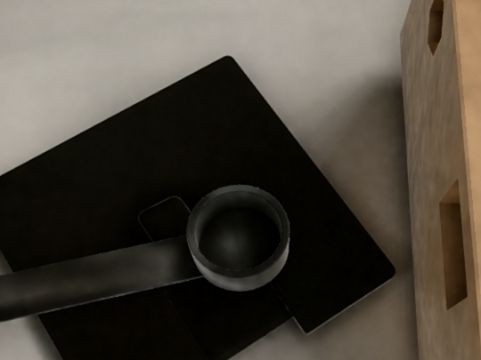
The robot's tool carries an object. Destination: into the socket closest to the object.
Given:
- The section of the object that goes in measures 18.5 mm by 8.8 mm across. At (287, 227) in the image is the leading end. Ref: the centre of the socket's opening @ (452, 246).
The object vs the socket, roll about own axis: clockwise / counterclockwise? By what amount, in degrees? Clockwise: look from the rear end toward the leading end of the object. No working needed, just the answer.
counterclockwise, 4 deg
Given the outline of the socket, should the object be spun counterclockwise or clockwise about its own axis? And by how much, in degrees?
clockwise, 4 deg
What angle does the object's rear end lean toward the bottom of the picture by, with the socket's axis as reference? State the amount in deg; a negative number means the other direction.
13
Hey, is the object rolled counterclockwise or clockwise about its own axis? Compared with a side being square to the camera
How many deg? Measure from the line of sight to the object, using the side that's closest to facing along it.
counterclockwise, 22 deg
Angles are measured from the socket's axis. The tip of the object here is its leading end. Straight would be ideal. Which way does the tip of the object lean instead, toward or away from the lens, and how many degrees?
Away from the lens, 5°
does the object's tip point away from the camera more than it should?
yes
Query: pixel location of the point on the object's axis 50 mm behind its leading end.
(23, 288)
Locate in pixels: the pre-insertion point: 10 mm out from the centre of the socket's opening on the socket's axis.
(400, 246)
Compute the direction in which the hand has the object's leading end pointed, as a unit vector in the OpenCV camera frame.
[0.97, -0.23, 0.10]
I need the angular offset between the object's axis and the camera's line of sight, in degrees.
83 deg
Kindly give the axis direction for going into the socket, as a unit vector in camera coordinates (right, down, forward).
[1.00, 0.00, 0.03]
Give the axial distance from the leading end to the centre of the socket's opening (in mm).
31.6 mm
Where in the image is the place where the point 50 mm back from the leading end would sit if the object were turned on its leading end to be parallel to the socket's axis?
(22, 227)
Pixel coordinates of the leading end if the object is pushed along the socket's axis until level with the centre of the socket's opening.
(451, 227)
